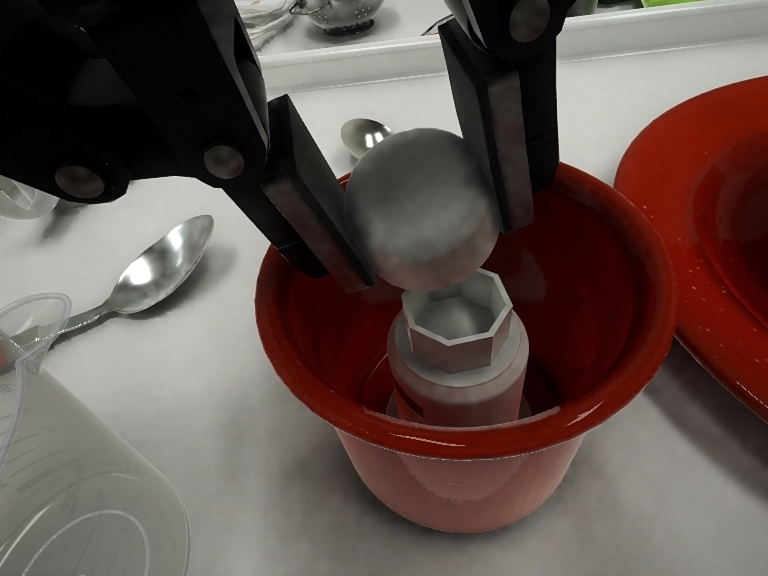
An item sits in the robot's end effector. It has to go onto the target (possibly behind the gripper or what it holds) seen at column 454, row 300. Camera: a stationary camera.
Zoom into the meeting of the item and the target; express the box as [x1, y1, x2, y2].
[280, 40, 650, 410]
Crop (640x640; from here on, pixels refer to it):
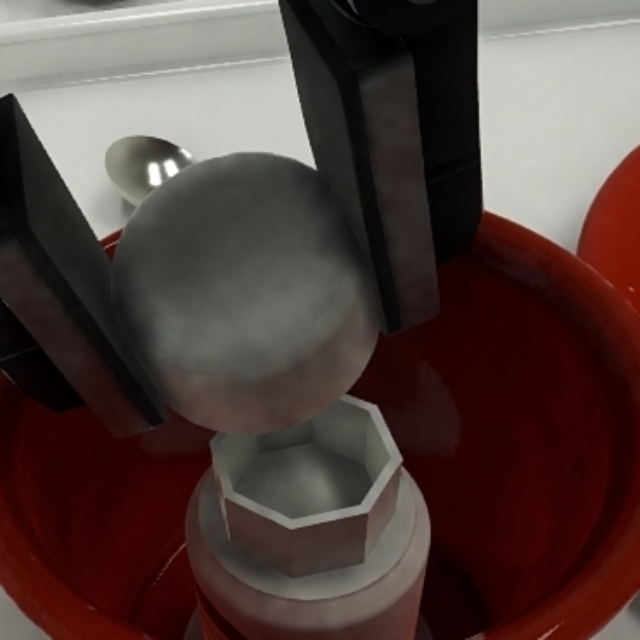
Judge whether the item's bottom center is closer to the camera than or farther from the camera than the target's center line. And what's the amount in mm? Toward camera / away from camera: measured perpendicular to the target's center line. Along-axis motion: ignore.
Farther, 8.3 mm
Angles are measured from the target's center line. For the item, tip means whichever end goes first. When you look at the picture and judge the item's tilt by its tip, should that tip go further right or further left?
The tip should go further left.
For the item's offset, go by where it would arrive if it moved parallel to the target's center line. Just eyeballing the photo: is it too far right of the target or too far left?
It's too far left.
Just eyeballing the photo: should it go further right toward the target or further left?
It should go further right.
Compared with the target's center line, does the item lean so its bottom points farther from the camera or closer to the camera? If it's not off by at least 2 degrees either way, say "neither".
Farther
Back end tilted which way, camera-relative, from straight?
Toward the camera.
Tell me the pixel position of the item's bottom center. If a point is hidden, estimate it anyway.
(254, 316)
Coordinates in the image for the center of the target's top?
(301, 449)
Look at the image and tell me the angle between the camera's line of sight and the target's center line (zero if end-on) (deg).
40 degrees
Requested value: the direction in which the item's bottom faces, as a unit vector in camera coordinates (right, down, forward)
[0.27, 0.30, 0.91]
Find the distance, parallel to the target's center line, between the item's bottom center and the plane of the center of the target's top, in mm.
17.5 mm
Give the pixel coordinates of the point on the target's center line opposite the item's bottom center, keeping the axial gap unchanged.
(299, 358)
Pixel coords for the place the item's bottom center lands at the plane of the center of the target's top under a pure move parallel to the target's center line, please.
(260, 408)
